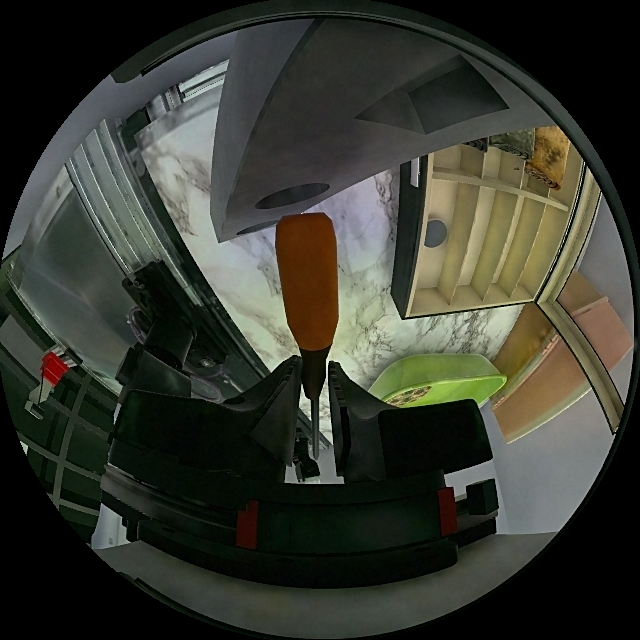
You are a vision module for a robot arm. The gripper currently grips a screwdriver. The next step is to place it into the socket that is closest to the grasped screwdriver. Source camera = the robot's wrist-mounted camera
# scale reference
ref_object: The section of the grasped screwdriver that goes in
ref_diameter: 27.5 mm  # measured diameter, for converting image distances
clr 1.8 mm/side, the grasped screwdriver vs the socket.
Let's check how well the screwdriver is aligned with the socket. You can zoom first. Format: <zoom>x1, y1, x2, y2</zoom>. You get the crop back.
<zoom>120, 110, 410, 400</zoom>
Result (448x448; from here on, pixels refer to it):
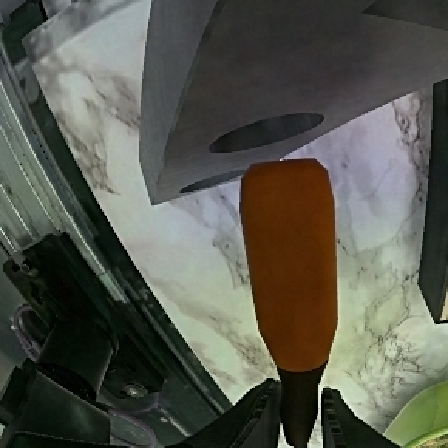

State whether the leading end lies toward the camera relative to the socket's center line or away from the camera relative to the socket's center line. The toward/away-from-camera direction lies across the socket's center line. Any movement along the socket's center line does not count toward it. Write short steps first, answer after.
Leading end at (284, 158), socket at (266, 134)
Gap along the axis ≈ 6.8 mm
Pushed straight in, it lands at (277, 137)
Its miss has a component of 6.0 px away from the camera
Scale that way ≈ 0.72 px/mm
Offset = 6.0 / 0.72 = 8.3 mm
Final answer: Away

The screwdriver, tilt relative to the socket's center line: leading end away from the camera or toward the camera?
Toward

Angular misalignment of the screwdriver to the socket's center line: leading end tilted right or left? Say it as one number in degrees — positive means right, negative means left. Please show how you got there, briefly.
Leading end at (284, 158)
50 mm back along its center line: (292, 316)
If it were straight, that would be at (327, 319)
The difference has a component of 33.7 px left
At about 3.14 px/mm, that's 33.7 / 3.14 = 10.7 mm
Its tail end leans asin(10.7 / 50) = 12° that way, so its leading end points right
Final answer: 12

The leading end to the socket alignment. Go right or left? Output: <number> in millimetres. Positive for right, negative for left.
-2.8

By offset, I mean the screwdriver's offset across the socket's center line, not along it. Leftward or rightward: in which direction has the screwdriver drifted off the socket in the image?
Rightward
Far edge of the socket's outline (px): (269, 144)
